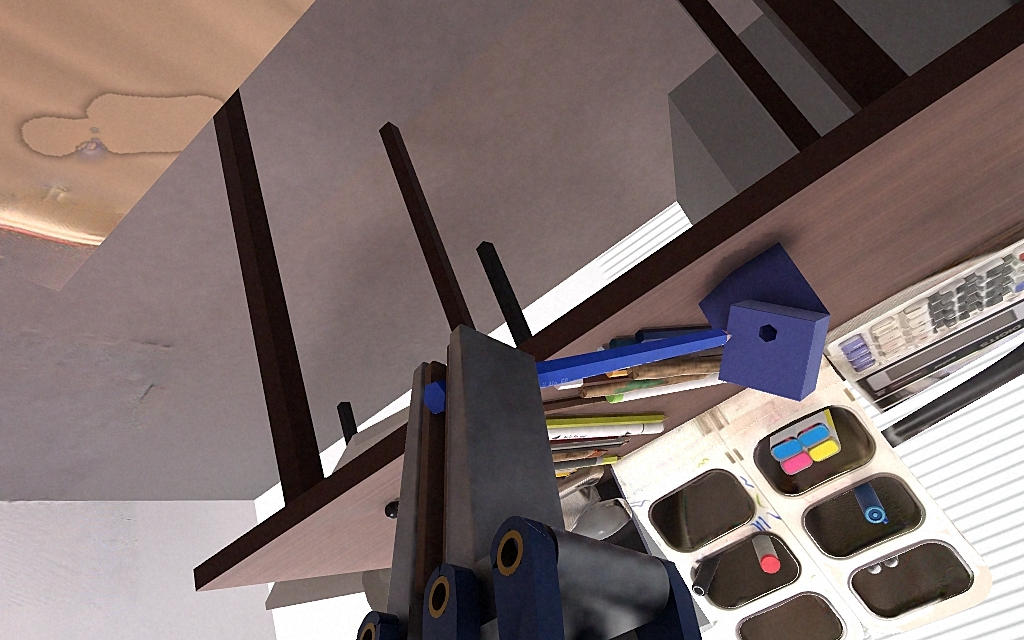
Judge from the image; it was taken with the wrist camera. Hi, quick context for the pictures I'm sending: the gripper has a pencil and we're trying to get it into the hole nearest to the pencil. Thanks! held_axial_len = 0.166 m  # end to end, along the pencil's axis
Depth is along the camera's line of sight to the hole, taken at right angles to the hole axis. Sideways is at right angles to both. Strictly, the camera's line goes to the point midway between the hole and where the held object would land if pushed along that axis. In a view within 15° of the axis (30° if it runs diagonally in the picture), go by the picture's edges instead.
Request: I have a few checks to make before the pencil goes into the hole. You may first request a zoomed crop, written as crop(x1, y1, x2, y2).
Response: crop(690, 290, 790, 390)
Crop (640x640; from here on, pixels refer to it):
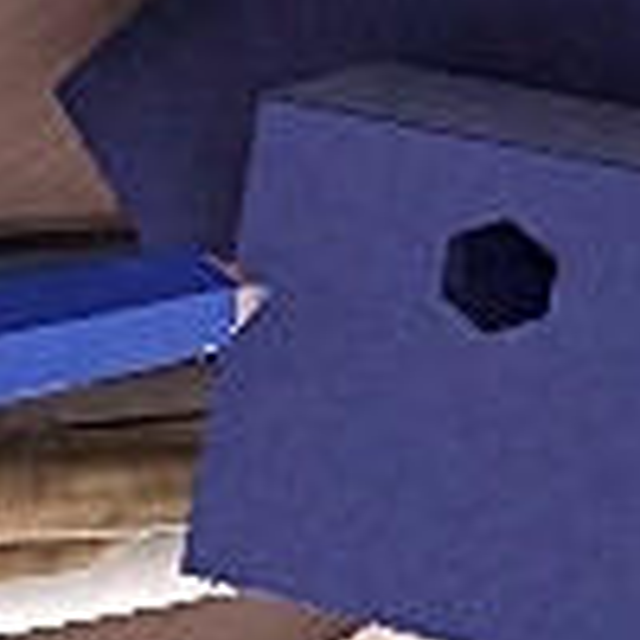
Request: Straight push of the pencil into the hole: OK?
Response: No. Swing the pencil's rear end 3.3 degrees down in the image, pivoting on its leading end. Shift the pencil 5.1 mm down in the image and 3.6 mm towards the camera. Then push it straight in.
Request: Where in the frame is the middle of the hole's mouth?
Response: [497, 276]
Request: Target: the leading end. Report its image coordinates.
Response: [260, 287]
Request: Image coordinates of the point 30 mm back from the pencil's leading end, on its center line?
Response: [62, 329]
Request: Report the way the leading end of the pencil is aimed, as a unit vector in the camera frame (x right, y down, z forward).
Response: [0.65, -0.07, 0.76]
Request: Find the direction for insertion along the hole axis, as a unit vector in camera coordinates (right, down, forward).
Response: [0.62, -0.12, 0.77]
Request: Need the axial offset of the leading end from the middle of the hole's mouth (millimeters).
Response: 31.4 mm
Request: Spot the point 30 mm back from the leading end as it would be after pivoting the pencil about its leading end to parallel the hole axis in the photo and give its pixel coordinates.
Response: [78, 354]
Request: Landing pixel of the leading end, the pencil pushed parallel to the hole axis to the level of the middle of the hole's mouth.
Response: [419, 228]
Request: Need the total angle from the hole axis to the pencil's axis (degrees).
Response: 3.4 degrees
